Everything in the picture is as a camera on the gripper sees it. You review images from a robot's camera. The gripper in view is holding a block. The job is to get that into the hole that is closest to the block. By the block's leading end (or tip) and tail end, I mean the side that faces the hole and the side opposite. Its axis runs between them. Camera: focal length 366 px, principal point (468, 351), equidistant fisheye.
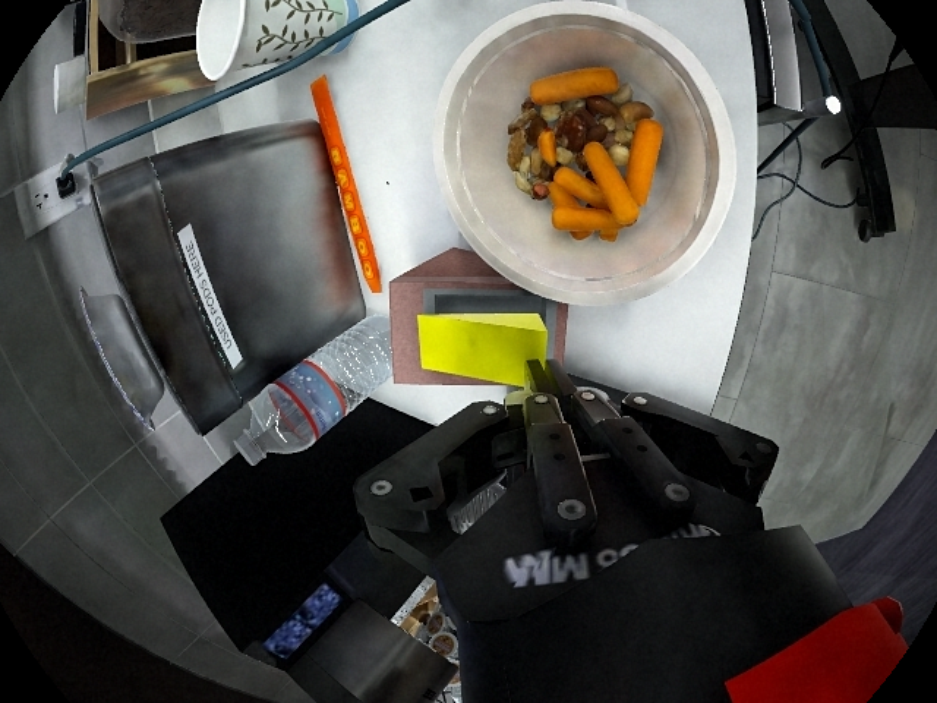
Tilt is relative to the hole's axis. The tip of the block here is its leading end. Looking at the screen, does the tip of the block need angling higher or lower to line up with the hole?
Lower
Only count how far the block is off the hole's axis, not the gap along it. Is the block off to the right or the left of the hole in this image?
The left
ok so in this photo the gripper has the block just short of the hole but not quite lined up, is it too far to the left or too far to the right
too far to the left
